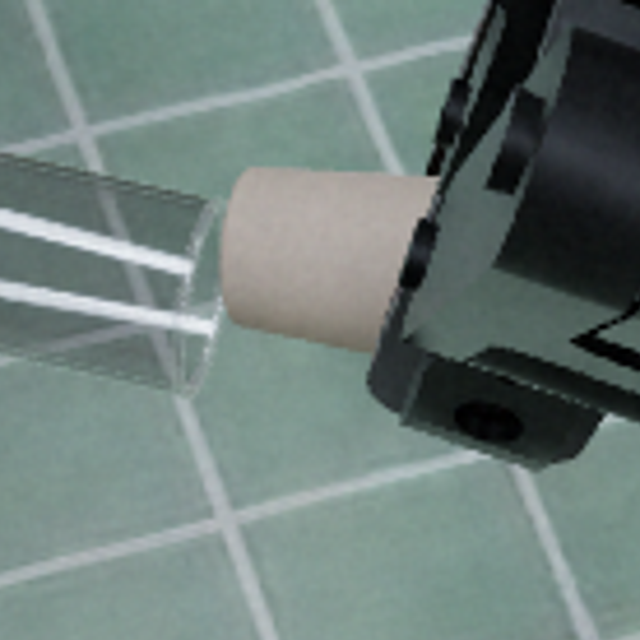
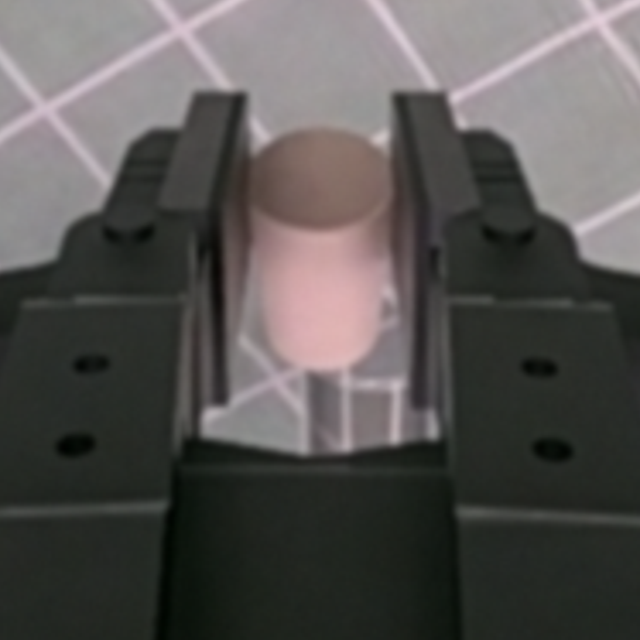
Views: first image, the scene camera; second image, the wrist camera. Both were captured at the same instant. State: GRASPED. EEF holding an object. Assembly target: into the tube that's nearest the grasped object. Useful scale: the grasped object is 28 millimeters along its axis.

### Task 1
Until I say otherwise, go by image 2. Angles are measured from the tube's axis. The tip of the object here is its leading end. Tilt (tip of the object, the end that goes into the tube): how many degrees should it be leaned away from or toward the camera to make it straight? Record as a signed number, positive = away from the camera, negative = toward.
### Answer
-8°
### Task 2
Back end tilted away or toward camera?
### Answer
toward
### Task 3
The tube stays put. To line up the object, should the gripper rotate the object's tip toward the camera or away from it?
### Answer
Rotate the tip 8° toward the camera.
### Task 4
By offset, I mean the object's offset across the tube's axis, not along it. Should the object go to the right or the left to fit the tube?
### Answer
It should go to the right.
